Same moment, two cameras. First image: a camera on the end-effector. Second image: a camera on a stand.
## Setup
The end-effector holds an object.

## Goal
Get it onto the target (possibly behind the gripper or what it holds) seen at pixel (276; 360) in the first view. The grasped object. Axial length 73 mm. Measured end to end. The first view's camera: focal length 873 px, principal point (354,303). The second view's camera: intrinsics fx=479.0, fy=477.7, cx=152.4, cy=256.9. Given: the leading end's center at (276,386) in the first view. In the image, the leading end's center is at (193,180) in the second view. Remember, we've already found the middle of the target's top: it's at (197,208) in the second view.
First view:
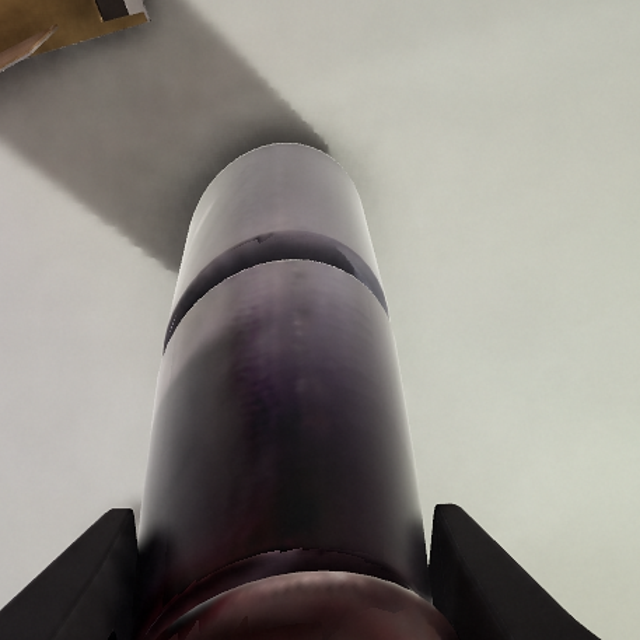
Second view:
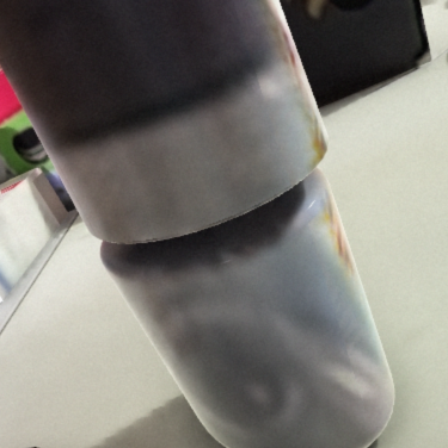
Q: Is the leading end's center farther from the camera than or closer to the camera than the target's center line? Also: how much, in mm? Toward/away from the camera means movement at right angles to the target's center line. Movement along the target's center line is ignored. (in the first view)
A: 1.8 mm farther
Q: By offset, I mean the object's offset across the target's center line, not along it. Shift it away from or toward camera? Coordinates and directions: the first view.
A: Toward
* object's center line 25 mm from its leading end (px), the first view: (278,484)
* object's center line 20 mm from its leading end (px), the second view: (144,74)
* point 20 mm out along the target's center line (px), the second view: (149,109)
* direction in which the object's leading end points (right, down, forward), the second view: [0.43, 0.80, 0.41]
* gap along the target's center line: 5.4 mm
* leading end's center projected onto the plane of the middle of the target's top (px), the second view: (205,205)
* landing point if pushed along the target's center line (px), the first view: (276,369)
